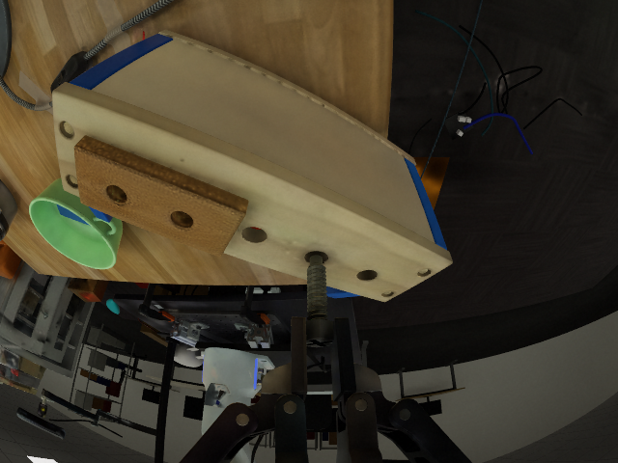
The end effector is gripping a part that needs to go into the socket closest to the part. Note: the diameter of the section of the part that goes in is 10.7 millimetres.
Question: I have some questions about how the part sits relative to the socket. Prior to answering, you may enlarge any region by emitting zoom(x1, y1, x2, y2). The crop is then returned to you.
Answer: zoom(270, 220, 370, 320)
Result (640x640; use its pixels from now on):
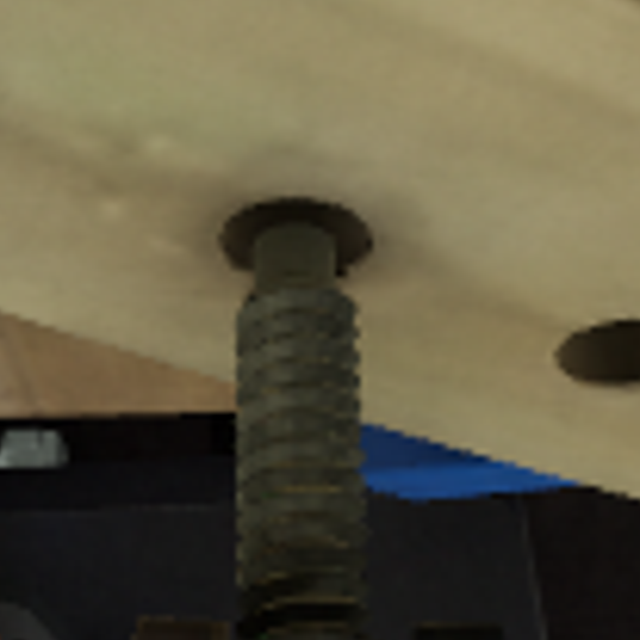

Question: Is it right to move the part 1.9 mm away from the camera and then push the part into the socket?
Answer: Yes. It's already straight, so go ahead.
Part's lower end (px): (293, 241)
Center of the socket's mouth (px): (294, 243)
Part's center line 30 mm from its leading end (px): (302, 543)
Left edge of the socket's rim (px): (218, 243)
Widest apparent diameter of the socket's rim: 149 px
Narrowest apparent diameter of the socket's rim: 81 px
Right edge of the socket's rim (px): (370, 242)
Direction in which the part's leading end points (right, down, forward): [-0.01, -0.79, 0.61]
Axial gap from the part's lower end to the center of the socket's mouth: 1.1 mm
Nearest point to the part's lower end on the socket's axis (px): (294, 252)
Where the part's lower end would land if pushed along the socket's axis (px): (293, 231)
